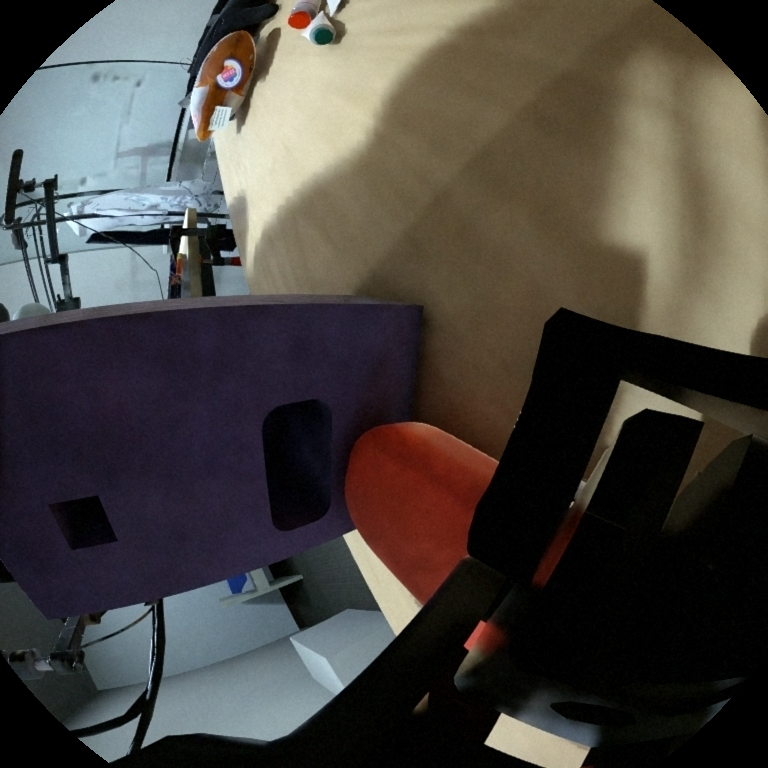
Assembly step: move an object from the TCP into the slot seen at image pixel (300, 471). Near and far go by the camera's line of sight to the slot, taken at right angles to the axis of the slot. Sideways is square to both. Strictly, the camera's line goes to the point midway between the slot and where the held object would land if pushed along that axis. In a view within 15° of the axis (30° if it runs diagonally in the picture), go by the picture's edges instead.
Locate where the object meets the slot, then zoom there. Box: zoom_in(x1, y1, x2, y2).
zoom_in(210, 290, 530, 610)
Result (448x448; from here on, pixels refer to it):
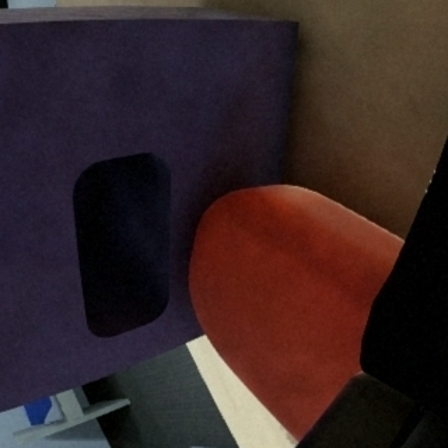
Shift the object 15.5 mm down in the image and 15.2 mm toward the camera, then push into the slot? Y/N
No. Tilt the object's back end 4.3° up in the image, pivoting on its leading end. Roll it 6.7° counterclockwise, as seen from its back end. Then make that move, and push it straight in.
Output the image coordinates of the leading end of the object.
[220, 239]
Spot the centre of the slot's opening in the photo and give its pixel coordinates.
[126, 254]
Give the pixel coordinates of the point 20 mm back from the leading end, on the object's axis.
[280, 291]
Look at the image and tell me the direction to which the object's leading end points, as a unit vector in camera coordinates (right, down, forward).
[-0.60, -0.36, 0.71]
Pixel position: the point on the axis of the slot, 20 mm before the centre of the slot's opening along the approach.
[181, 311]
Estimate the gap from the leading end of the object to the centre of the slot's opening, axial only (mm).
2.7
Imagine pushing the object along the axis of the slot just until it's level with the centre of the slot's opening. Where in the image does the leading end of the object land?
[213, 233]
